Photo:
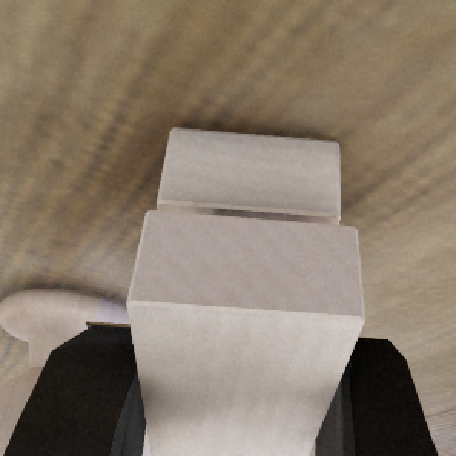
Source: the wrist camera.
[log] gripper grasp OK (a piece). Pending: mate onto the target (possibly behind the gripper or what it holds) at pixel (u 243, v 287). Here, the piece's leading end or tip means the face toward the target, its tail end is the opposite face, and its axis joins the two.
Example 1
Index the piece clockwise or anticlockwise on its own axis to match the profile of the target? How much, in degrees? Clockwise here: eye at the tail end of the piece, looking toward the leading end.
Anticlockwise, 1 degree

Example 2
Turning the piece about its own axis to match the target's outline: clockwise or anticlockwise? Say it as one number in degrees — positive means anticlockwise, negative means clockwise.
1

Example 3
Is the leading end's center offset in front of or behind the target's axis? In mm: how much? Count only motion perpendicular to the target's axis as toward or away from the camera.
In front, 9.8 mm

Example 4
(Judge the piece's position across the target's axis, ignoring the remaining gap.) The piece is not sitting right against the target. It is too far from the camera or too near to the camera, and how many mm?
Too near to the camera, by 9.8 mm.

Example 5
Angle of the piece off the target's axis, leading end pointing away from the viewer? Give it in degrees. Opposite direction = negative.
9

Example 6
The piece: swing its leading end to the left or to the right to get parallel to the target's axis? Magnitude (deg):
Right, 1 degree

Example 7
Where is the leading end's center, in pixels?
(241, 322)

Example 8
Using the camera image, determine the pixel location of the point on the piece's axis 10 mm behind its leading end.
(237, 379)

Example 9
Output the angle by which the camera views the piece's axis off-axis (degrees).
62 degrees

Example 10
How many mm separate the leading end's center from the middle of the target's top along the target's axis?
10.5 mm

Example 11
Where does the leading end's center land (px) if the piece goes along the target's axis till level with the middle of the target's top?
(246, 266)

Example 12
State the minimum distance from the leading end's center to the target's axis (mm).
9.8 mm
